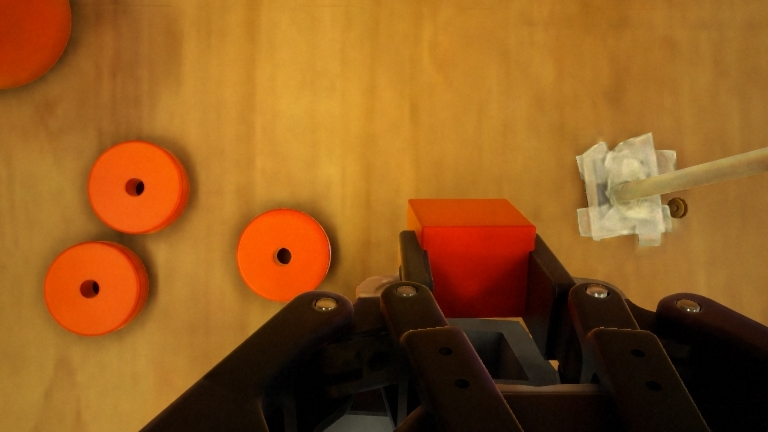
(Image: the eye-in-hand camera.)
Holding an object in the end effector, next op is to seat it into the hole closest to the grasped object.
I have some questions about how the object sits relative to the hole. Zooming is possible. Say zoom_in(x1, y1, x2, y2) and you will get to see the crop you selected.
zoom_in(350, 160, 620, 430)
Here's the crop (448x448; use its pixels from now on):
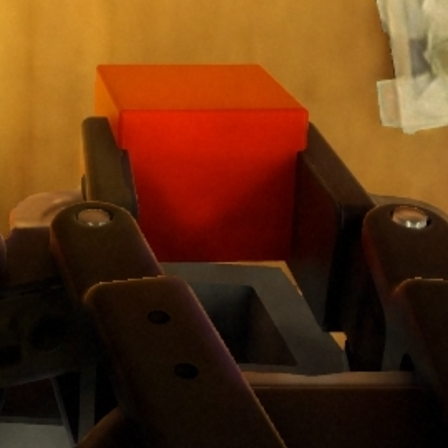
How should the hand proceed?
Tilt the object's rear end 3° right and 6° farther from the camera, pivoting on its leading end. Move the object 0.0075 m closer to the camera. Then push it straight in.
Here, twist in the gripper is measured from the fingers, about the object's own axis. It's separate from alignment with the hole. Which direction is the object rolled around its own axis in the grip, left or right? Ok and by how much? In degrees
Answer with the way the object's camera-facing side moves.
2° right
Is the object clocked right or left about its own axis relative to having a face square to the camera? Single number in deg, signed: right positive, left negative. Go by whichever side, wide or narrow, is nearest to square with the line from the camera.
13
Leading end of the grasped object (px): (187, 225)
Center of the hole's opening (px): (180, 316)
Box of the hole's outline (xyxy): [79, 275, 303, 366]
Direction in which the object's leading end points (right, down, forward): [-0.01, 0.96, 0.27]
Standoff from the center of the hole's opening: 0.0154 m
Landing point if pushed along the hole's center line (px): (179, 300)
